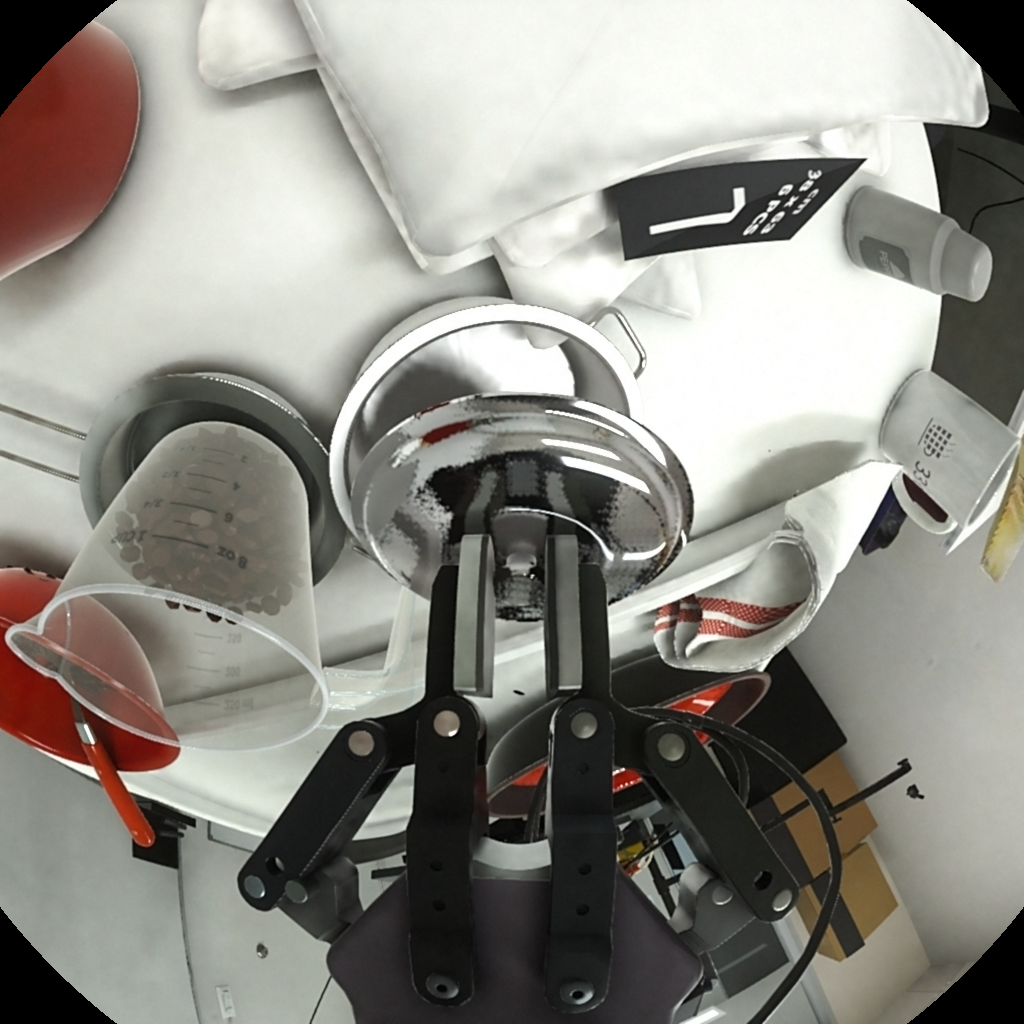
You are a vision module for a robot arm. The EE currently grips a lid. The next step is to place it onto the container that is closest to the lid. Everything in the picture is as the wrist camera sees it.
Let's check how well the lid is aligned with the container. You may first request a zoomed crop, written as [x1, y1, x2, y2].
[230, 90, 770, 630]
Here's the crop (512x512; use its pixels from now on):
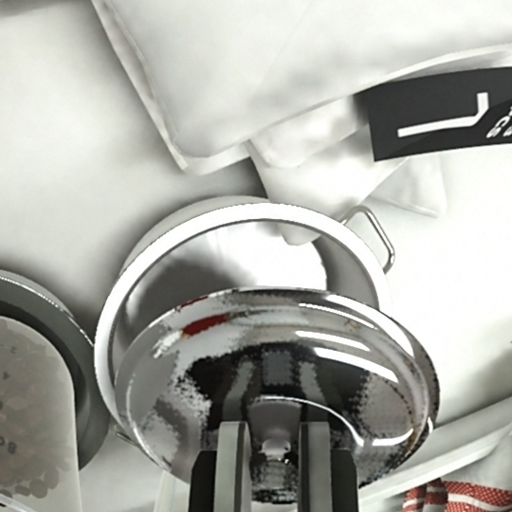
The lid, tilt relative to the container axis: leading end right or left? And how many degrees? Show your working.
Leading end at (276, 422)
10 mm back along its center line: (276, 450)
If it were straight, that would be at (287, 445)
The difference has a component of 11.9 px left
At about 3.54 px/mm, that's 11.9 / 3.54 = 3.4 mm
Its back end leans asin(3.4 / 10) = 20° that way, so its leading end points right
Answer: Right, 20 degrees
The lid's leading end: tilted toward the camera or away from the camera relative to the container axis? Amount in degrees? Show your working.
Leading end at (276, 422)
10 mm back along its center line: (276, 450)
If it were straight, that would be at (287, 445)
The difference has a component of 0.8 px away from the camera
At about 2.24 px/mm, that's 0.8 / 2.24 = 0.4 mm
Its back end leans asin(0.4 / 10) = 2° that way, so its leading end points toward the camera
Answer: Toward, 2 degrees
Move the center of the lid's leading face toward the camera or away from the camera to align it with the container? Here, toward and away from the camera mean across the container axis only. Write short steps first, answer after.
Leading end at (276, 422), container at (253, 358)
Gap along the axis ≈ 20.8 mm
Pushed straight on, it lands at (258, 380)
Its miss has a component of 21.2 px away from the camera
Scale that way ≈ 2.36 px/mm
Offset = 21.2 / 2.36 = 9.0 mm
Answer: Toward
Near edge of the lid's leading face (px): (213, 291)
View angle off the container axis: 38 degrees
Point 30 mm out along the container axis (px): (283, 422)
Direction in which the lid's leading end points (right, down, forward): [0.03, -0.76, 0.65]
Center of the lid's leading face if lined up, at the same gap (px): (273, 400)
